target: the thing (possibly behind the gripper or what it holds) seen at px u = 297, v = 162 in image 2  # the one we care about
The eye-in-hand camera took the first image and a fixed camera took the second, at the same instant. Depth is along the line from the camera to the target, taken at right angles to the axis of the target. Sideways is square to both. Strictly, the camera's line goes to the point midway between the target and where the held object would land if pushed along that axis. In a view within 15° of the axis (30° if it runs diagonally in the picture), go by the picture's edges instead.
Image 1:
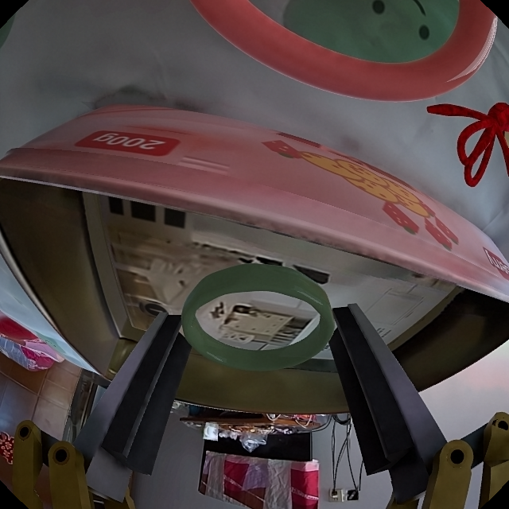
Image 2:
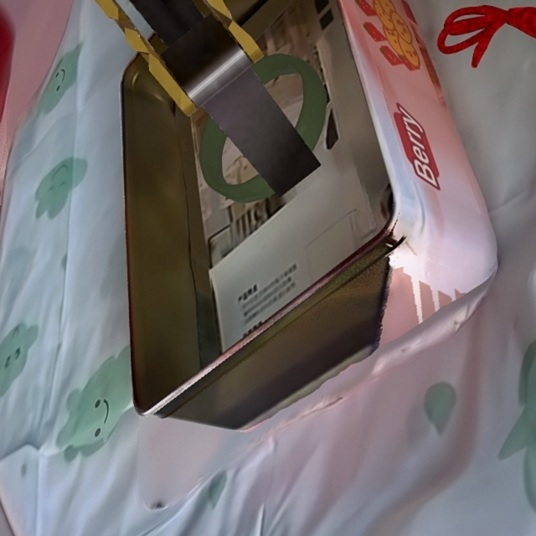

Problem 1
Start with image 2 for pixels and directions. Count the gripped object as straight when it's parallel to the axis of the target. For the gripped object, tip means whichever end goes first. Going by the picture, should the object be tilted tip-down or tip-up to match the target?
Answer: tip-up
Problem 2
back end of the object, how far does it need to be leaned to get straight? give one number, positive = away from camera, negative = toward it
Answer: +4°
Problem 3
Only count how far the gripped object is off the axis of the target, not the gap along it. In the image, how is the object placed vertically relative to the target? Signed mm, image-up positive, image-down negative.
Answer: +5.7 mm
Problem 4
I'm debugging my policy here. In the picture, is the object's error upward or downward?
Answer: Upward
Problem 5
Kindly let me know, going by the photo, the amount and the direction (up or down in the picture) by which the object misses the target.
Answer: Up, 5.7 mm
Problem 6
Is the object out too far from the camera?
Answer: Yes
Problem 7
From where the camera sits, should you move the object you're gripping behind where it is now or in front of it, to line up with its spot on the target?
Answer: In front
